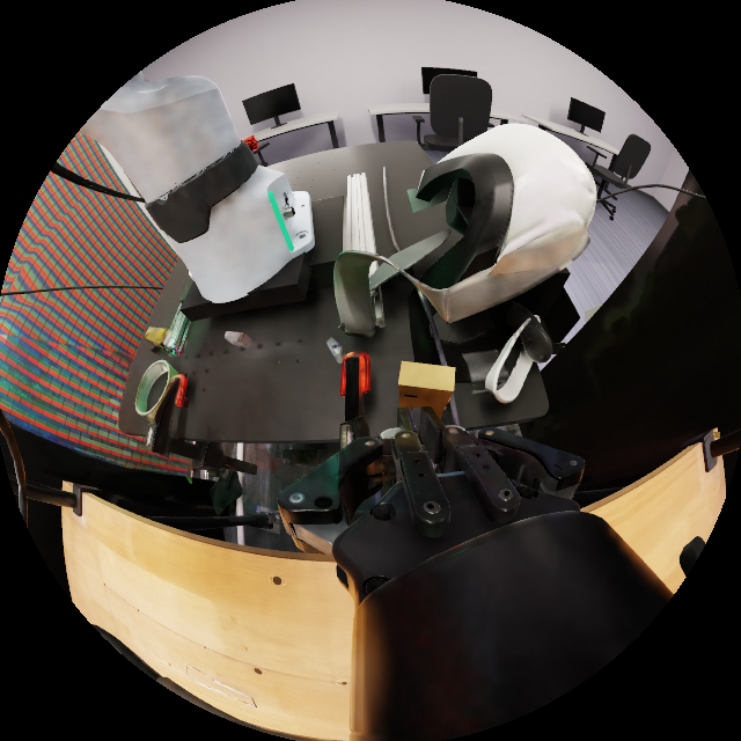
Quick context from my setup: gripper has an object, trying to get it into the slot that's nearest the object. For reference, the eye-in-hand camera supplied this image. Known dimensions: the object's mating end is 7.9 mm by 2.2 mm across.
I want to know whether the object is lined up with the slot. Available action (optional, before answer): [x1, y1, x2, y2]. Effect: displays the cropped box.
[360, 340, 480, 460]
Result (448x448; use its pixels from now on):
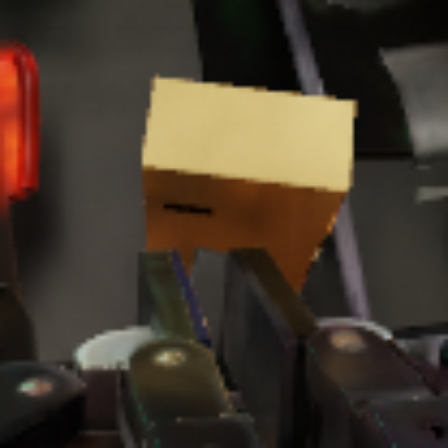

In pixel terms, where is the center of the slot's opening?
(188, 209)

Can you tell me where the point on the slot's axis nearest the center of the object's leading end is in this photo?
(183, 245)

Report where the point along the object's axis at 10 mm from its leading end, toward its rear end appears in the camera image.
(206, 304)

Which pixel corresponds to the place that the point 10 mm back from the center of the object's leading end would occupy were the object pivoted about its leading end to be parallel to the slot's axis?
(209, 302)

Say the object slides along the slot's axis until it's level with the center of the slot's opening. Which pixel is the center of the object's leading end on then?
(221, 214)

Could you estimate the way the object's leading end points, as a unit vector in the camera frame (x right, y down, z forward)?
[0.20, -0.96, 0.18]

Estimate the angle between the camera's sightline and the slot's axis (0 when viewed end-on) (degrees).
70°

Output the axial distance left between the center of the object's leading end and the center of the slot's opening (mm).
7 mm

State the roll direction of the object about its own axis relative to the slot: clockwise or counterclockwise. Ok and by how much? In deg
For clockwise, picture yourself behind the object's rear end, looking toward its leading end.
Hard to tell from this view: somewhere between 46° clockwise and 1° counterclockwise. A closer look or another angle would help.
